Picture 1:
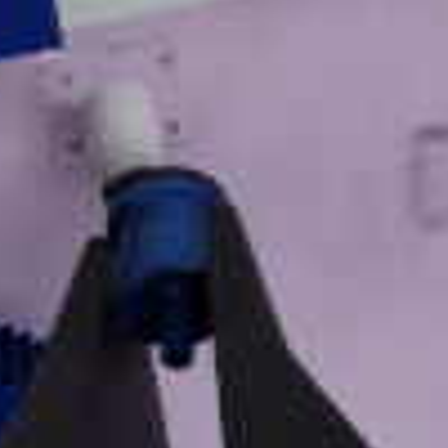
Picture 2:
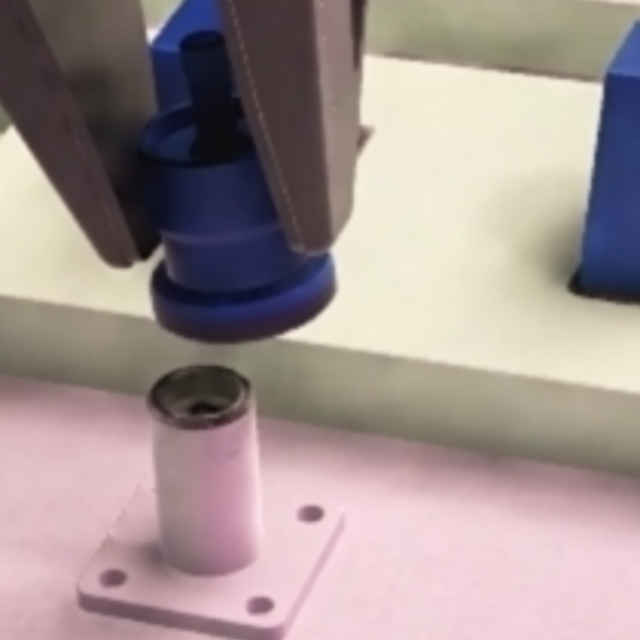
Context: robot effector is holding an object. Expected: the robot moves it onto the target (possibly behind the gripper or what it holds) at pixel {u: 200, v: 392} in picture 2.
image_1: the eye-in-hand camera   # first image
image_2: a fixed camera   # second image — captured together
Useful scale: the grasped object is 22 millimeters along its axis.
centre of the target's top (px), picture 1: [137, 193]
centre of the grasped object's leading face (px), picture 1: [168, 209]
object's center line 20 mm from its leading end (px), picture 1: [176, 345]
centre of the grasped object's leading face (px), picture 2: [246, 303]
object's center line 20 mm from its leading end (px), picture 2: [206, 62]
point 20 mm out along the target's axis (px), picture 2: [183, 170]
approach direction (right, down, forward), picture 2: [0.07, 0.80, 0.59]
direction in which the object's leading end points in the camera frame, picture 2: [0.16, 0.86, 0.48]
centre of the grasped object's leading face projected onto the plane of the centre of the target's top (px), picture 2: [250, 373]
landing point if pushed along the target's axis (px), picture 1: [158, 168]
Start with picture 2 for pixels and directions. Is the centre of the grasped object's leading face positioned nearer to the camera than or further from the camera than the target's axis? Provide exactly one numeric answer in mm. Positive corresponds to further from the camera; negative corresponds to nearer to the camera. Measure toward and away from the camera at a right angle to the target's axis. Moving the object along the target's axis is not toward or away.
2.2
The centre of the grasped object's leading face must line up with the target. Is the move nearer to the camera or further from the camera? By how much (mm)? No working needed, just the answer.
nearer, 2.2 mm
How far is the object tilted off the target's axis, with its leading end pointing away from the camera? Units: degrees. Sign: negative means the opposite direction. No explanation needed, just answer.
-8
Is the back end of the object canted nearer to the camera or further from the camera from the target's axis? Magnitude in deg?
further, 8°
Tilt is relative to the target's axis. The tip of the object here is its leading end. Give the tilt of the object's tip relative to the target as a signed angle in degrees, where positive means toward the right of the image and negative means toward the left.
+5°
